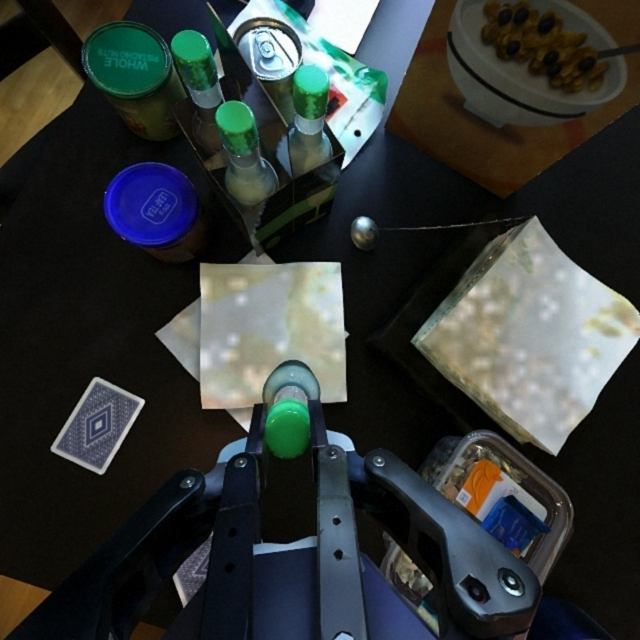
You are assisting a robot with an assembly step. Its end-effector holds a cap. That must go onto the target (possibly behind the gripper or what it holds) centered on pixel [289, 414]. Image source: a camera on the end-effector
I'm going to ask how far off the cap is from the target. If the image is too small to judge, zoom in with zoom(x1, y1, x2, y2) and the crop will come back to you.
zoom(230, 370, 330, 470)
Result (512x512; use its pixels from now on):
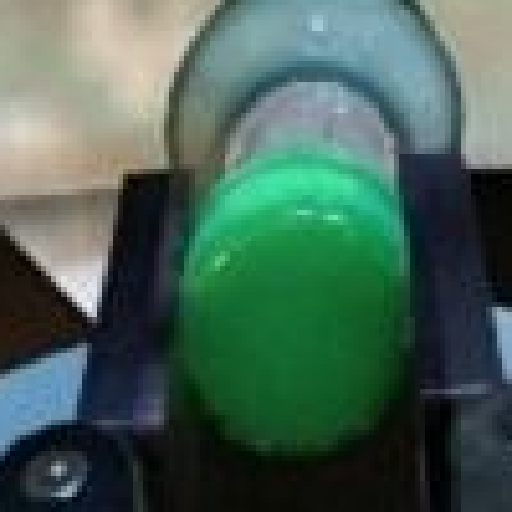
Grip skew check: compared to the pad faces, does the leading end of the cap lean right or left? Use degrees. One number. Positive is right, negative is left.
1
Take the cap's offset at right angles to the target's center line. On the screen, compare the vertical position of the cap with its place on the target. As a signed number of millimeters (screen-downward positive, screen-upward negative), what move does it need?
-2 mm
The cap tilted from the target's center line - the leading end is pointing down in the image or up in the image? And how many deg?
7° up
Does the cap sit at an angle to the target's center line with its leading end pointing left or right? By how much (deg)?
1° right
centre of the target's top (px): (305, 228)
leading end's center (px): (304, 255)
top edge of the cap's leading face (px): (305, 142)
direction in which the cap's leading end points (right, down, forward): [-0.08, -0.03, 1.00]
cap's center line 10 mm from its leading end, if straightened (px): (302, 280)
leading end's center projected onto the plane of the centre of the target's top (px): (305, 250)
